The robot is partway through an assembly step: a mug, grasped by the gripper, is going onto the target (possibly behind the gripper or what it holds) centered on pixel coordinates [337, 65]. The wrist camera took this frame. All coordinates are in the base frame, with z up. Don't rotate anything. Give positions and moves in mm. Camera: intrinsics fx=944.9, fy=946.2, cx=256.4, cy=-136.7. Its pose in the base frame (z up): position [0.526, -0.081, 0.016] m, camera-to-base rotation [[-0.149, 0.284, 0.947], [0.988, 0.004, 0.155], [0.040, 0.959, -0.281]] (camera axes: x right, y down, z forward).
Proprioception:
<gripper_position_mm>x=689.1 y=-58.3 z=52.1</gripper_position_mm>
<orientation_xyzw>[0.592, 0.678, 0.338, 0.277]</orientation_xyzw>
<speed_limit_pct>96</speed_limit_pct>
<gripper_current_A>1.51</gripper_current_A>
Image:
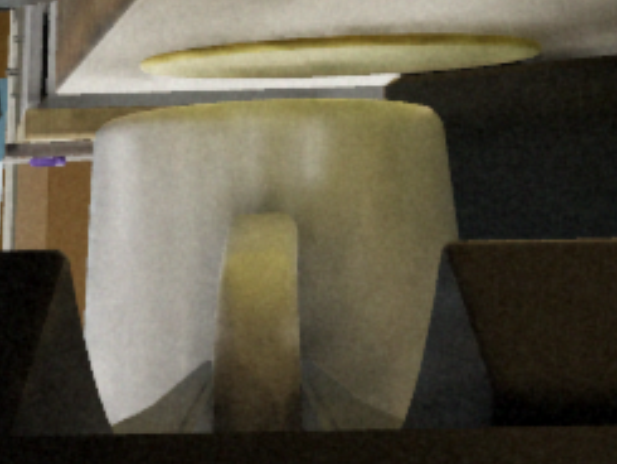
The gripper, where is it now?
x=689.1 y=-58.3 z=52.1
